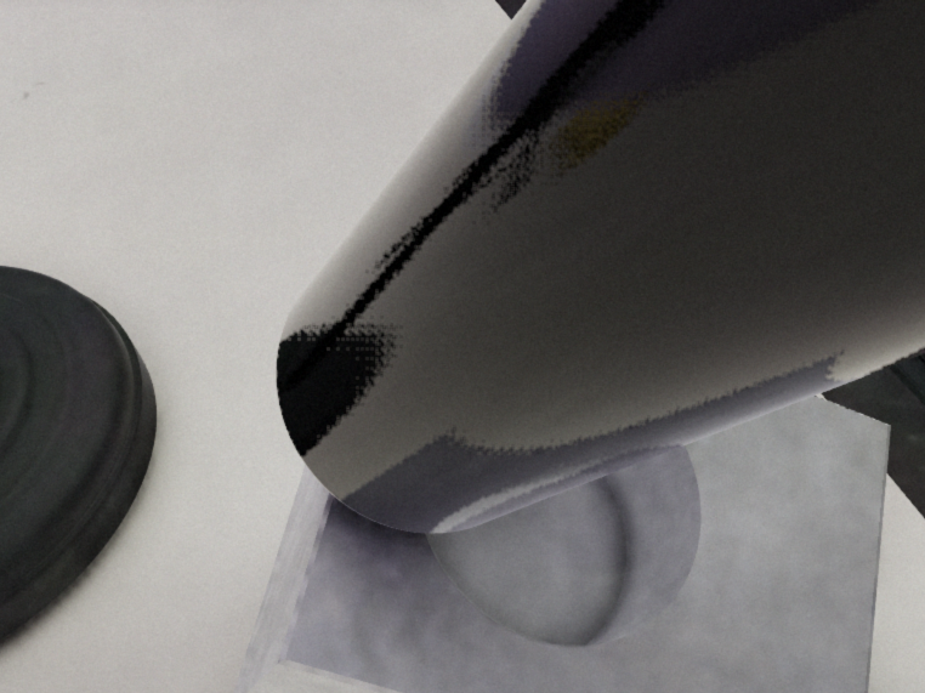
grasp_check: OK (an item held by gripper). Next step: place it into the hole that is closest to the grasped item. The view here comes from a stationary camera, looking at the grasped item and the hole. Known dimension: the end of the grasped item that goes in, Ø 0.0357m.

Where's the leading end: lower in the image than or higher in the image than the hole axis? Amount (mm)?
9.2 mm higher
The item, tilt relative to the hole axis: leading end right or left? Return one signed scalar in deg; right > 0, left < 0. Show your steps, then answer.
Leading end at (418, 389)
50 mm back along its center line: (635, 229)
If it were straight, that would be at (586, 162)
The difference has a component of 51.3 px right
At about 11.49 px/mm, that's 51.3 / 11.49 = 4.5 mm
Its rear end leans asin(4.5 / 50) = 5° that way, so its leading end points left
Answer: -5
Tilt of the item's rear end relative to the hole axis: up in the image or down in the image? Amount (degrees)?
6 deg down
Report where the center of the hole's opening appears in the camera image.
(564, 492)
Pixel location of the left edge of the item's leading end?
(274, 365)
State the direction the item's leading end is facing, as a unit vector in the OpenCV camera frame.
[-0.43, 0.20, 0.88]
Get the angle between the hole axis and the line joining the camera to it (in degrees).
29
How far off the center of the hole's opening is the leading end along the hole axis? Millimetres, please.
4.6 mm
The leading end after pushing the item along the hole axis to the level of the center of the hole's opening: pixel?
(408, 403)
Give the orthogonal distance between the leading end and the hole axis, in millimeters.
22.9
